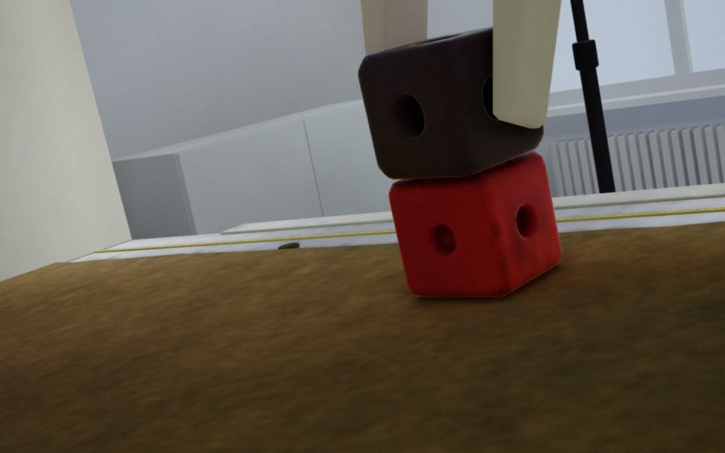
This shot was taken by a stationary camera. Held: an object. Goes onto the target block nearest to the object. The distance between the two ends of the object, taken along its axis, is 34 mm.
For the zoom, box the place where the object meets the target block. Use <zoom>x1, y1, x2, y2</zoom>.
<zoom>260, 0, 570, 310</zoom>
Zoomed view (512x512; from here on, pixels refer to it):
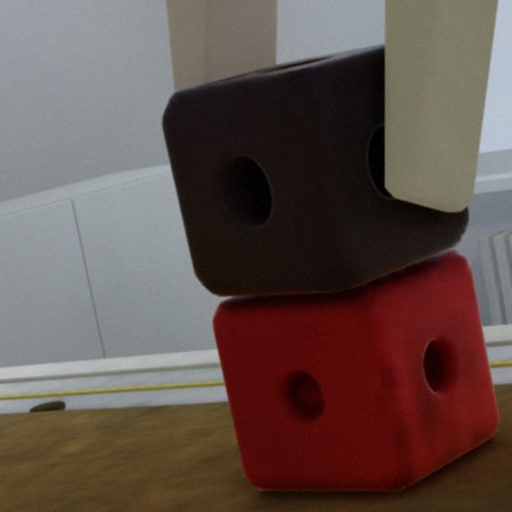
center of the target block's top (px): (338, 273)
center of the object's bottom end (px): (336, 271)
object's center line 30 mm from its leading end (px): (299, 91)
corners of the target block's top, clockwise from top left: (207, 301), (316, 261), (469, 245), (365, 287)
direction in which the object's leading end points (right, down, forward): [0.22, 0.96, 0.20]
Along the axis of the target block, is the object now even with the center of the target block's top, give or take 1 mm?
yes
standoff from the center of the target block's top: 1.0 mm
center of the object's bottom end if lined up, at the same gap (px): (337, 267)
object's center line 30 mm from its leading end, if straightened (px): (303, 90)
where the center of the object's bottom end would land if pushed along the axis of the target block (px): (337, 277)
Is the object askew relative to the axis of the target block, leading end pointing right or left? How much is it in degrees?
right, 1.1°
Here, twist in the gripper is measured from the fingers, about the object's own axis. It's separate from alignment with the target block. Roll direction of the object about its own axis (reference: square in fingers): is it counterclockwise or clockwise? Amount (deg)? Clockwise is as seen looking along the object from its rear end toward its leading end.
clockwise, 8.7°
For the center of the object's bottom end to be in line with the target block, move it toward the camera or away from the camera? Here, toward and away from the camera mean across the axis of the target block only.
away
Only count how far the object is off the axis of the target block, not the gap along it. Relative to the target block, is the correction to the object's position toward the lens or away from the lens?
Away from the lens
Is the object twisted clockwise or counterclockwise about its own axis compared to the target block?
clockwise
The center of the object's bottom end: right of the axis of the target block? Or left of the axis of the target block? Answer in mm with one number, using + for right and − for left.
-0.3
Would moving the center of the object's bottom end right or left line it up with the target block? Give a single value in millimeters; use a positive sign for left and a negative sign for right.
-0.3
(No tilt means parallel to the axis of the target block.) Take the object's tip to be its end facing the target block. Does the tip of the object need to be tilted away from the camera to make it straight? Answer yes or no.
no
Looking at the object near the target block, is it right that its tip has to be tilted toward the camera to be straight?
Yes
